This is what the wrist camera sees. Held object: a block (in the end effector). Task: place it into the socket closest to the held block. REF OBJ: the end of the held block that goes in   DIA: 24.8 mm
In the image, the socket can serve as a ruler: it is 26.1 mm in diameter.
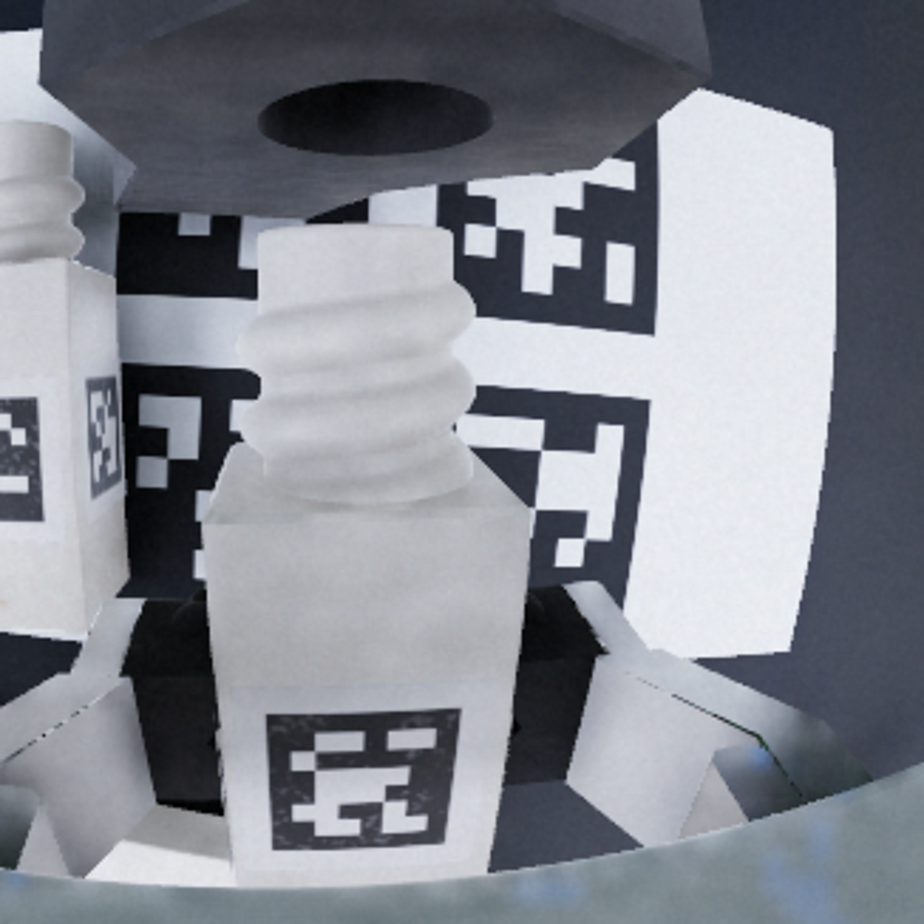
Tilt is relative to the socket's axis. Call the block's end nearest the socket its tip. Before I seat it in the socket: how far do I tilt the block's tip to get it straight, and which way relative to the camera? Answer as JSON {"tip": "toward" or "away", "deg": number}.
{"tip": "away", "deg": 6}

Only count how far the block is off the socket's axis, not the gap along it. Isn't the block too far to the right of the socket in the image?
No

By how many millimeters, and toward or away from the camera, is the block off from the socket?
3.7 mm toward the camera.

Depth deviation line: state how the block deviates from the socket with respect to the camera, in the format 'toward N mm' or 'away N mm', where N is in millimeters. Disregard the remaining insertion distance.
toward 3.7 mm
